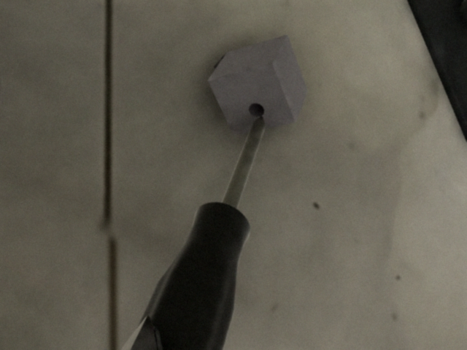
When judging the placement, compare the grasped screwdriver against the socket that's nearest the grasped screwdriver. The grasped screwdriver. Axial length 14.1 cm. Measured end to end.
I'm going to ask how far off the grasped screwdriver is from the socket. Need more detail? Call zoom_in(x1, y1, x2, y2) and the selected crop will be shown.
zoom_in(200, 80, 300, 180)
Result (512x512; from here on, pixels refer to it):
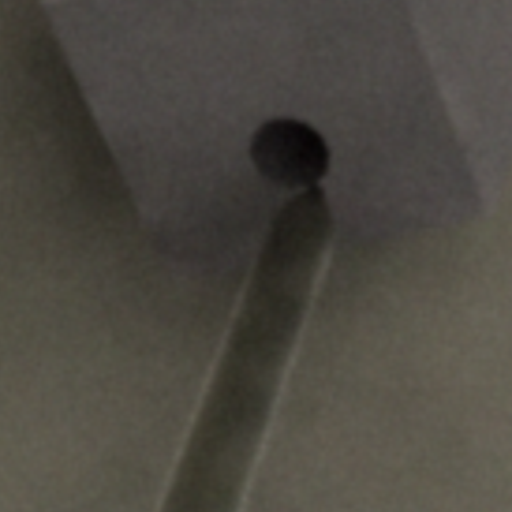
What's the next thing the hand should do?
Tilt the grasped screwdriver's rear end 2° to the left and 4° further from the camera, pivoting on its leading end. Move the grasped screwdriver 3.1 mm to the left. Then push it straight in.
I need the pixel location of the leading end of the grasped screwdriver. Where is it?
(316, 191)
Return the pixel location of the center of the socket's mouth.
(289, 154)
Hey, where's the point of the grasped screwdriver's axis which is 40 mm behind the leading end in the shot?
(203, 498)
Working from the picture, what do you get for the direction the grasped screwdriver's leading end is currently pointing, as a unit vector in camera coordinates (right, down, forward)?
[0.23, -0.58, 0.78]
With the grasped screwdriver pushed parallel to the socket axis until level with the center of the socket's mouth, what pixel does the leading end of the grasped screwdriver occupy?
(326, 170)
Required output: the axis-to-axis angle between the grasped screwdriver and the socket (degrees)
5°
